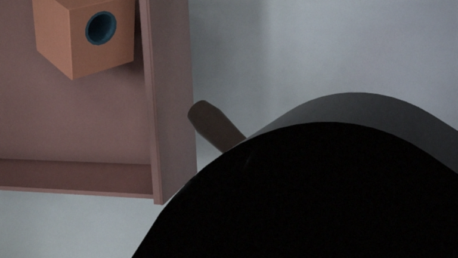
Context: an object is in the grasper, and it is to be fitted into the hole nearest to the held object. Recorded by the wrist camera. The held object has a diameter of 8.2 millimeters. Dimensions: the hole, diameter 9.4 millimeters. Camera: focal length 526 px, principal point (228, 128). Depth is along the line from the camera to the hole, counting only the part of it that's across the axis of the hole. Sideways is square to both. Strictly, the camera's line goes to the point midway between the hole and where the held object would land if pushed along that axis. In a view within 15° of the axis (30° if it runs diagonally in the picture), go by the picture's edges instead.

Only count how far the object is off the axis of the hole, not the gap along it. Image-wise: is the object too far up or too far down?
Too far down
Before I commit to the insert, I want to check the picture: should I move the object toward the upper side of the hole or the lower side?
Move it toward the upper side in the picture.
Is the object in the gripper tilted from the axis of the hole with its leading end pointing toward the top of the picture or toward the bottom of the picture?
up
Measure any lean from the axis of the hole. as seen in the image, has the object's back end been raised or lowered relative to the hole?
it's been lowered.
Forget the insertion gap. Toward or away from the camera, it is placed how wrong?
Too much toward the camera
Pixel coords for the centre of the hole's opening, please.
(101, 28)
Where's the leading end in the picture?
(197, 110)
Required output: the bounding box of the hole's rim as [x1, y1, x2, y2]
[88, 14, 114, 42]
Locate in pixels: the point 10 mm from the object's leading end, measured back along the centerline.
(221, 133)
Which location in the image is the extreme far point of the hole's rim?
(110, 35)
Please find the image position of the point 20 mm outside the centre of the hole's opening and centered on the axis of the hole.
(139, 55)
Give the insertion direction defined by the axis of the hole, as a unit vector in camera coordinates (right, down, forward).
[-0.69, -0.50, 0.53]
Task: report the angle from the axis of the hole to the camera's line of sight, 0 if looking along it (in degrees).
41
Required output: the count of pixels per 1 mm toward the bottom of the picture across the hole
3.2
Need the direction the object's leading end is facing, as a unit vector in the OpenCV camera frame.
[-0.64, -0.59, 0.50]
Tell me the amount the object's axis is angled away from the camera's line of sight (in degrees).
56
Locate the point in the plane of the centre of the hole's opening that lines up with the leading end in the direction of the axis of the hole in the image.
(93, 33)
